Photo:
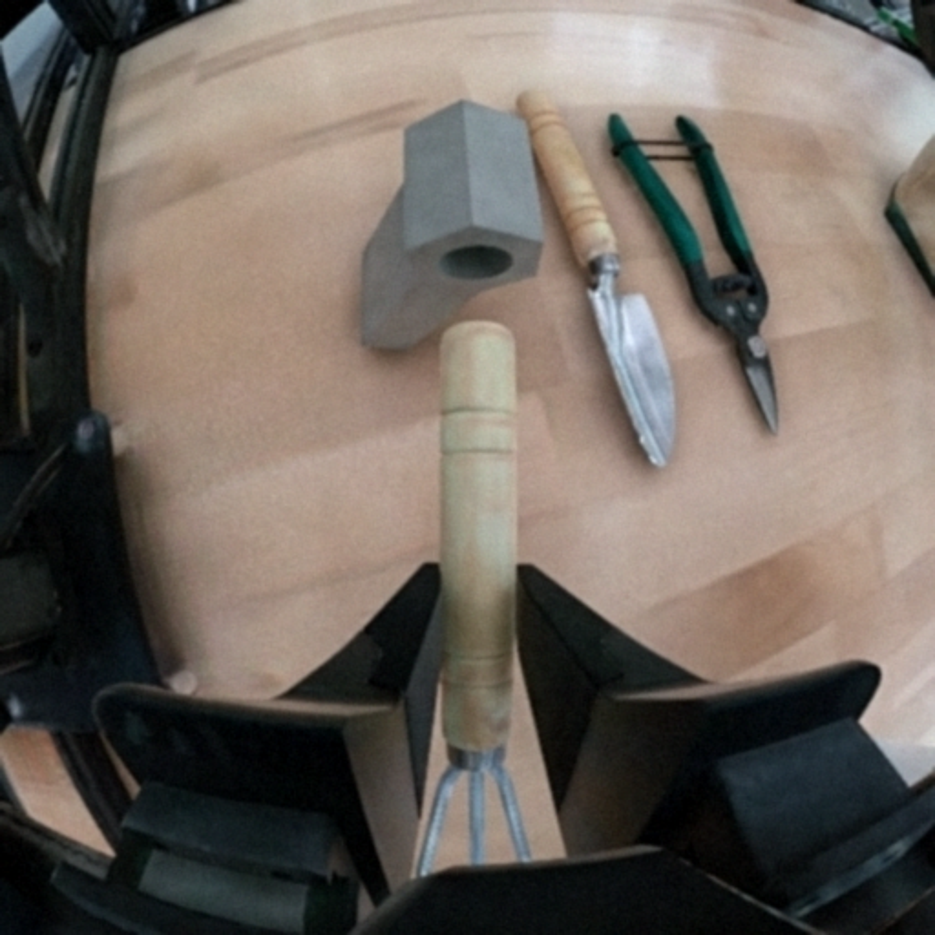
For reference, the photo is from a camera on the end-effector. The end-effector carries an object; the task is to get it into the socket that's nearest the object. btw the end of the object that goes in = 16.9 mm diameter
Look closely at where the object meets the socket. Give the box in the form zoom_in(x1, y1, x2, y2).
zoom_in(190, 150, 670, 630)
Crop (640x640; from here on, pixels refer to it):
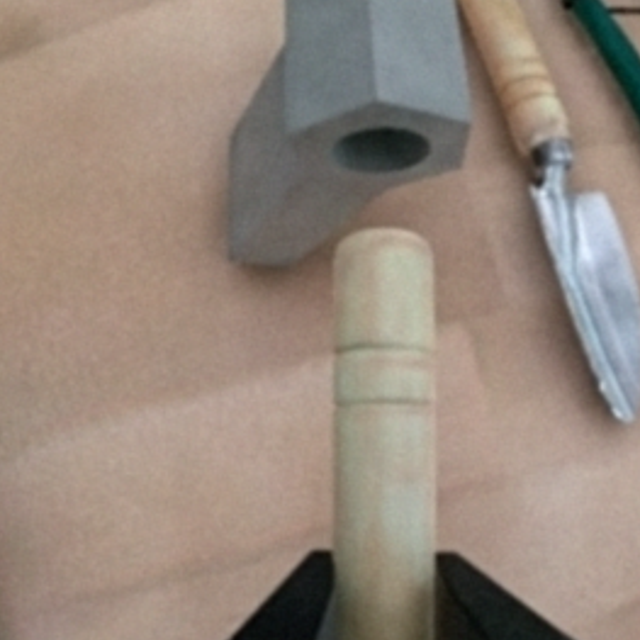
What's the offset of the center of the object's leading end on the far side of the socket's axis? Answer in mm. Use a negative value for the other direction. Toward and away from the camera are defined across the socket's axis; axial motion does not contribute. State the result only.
-0.1
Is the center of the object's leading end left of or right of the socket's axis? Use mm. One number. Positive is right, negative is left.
-0.6
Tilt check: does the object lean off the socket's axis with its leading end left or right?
Right
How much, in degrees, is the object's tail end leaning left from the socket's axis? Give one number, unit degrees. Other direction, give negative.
3
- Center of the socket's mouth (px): (380, 151)
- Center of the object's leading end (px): (383, 238)
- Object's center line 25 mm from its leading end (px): (383, 380)
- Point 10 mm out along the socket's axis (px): (384, 201)
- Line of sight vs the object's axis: 70°
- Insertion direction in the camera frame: [-0.06, -1.00, 0.05]
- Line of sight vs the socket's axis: 63°
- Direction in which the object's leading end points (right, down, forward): [0.00, -1.00, 0.05]
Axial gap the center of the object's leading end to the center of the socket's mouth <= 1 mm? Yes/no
No
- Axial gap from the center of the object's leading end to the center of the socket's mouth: 17.1 mm
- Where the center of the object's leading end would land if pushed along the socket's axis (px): (377, 151)
